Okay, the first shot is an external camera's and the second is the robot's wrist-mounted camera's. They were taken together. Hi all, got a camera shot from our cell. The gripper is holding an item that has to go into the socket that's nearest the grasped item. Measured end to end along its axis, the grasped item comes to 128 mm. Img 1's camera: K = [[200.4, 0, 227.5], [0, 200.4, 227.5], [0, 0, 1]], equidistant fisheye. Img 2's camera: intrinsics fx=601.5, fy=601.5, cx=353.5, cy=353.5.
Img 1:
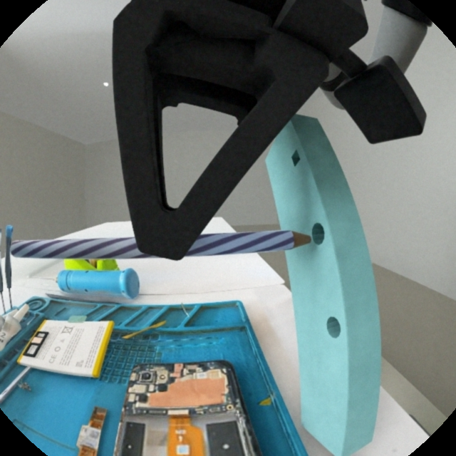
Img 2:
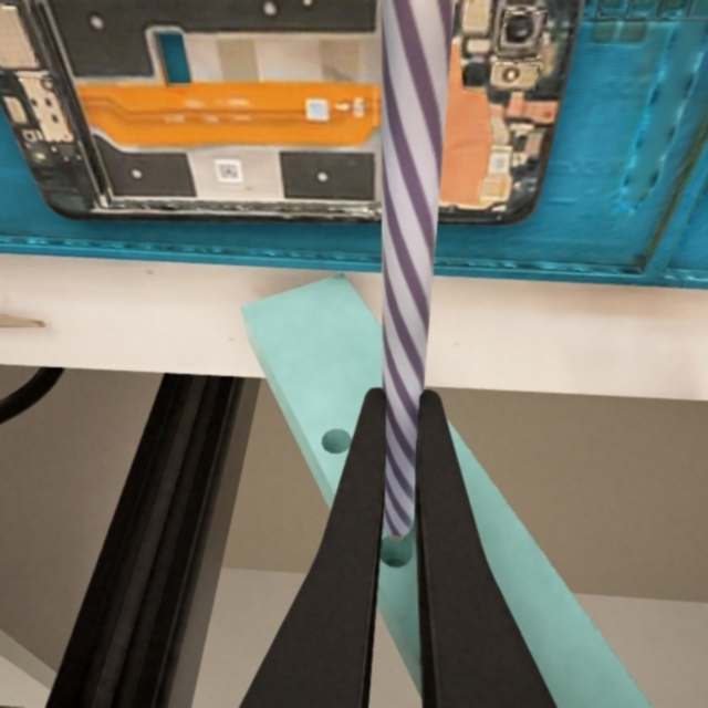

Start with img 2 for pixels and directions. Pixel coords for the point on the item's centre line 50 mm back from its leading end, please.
x=400, y=423
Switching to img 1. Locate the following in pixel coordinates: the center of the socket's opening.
x=317, y=233
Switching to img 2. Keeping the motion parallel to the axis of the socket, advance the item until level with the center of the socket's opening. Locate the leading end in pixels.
x=395, y=543
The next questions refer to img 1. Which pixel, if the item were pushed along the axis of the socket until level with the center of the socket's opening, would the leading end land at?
x=317, y=238
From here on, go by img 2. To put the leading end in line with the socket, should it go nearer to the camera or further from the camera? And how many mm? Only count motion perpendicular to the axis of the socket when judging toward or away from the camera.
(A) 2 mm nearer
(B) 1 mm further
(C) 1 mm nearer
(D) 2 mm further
A
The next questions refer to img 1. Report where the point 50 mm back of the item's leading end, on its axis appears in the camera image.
x=176, y=247
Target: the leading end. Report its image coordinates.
x=309, y=239
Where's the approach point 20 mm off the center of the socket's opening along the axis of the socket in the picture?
x=272, y=237
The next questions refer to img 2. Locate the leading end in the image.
x=396, y=536
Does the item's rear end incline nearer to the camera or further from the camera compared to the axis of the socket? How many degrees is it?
Nearer, 1°
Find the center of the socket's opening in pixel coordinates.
x=395, y=550
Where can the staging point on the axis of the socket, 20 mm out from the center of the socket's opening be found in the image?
x=397, y=513
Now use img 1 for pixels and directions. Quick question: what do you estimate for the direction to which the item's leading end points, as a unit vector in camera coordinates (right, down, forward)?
[0.98, -0.04, 0.18]
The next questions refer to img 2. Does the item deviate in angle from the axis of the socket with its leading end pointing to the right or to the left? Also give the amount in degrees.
0°
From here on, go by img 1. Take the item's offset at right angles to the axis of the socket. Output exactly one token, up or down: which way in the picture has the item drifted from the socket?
down
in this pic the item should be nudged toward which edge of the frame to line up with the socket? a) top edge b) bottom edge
a
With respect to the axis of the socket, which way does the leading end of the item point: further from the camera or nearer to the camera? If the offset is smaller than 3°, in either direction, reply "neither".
neither
